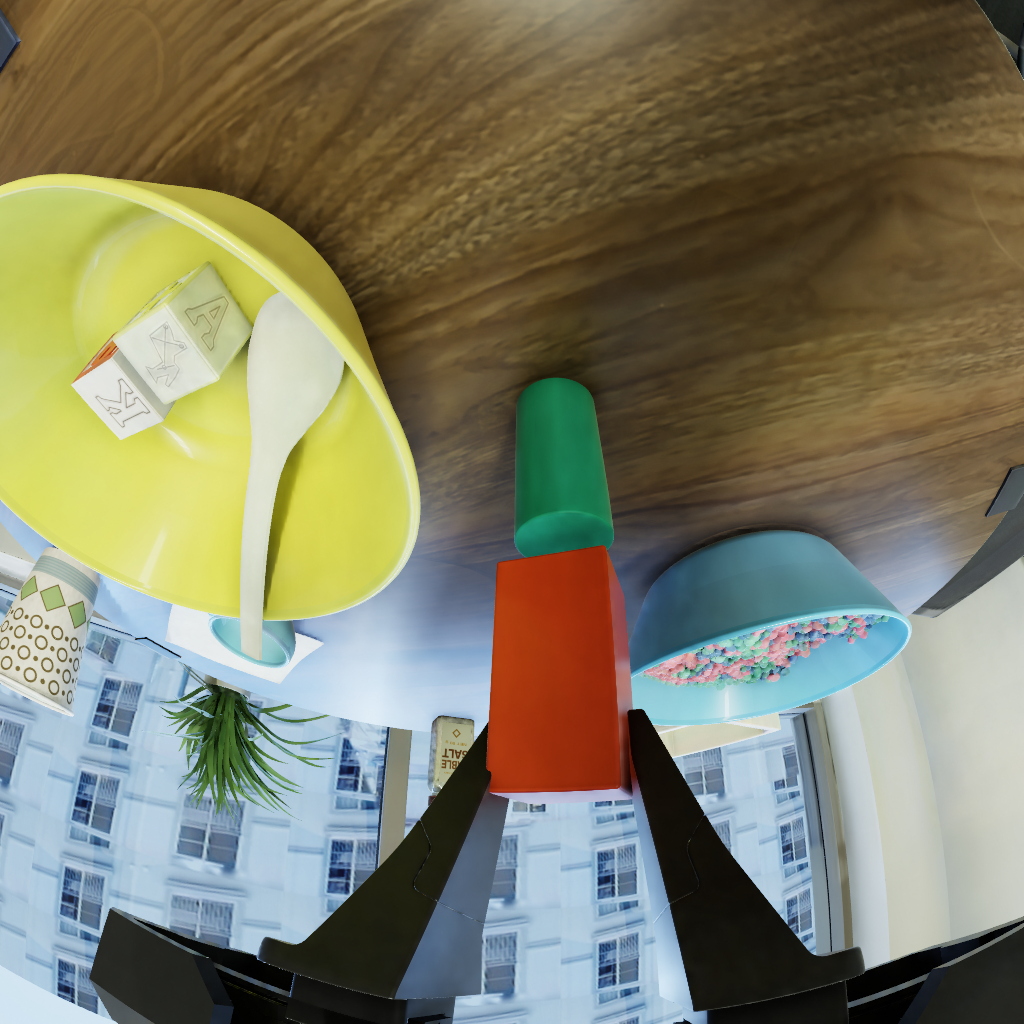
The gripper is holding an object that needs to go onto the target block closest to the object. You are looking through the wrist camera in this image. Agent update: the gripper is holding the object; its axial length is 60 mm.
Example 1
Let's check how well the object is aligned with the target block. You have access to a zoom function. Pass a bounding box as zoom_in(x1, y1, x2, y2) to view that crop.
zoom_in(350, 330, 850, 830)
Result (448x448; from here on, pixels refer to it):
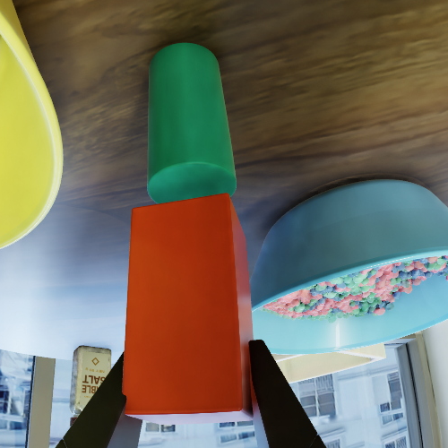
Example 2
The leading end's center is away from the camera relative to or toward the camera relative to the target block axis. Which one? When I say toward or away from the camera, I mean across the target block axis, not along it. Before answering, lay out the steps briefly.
Leading end at (191, 223), target block at (192, 189)
Gap along the axis ≈ 10.4 mm
Pushed straight on, it lands at (190, 195)
Its miss has a component of 5.4 px away from the camera
Scale that way ≈ 1.72 px/mm
Offset = 5.4 / 1.72 = 3.1 mm
=> away
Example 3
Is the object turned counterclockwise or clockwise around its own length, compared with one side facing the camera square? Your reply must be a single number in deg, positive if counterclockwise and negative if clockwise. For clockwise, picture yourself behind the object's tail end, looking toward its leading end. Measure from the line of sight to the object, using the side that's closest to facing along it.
14
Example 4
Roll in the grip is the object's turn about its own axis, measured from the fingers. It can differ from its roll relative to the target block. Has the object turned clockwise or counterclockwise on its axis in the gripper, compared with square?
counterclockwise
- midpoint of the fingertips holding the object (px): (198, 348)
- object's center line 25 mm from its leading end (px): (193, 298)
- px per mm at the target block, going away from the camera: 1.8
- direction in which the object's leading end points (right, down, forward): [0.03, -0.80, 0.60]
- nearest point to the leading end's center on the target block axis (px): (193, 218)
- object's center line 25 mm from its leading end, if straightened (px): (194, 298)
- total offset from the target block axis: 3.2 mm
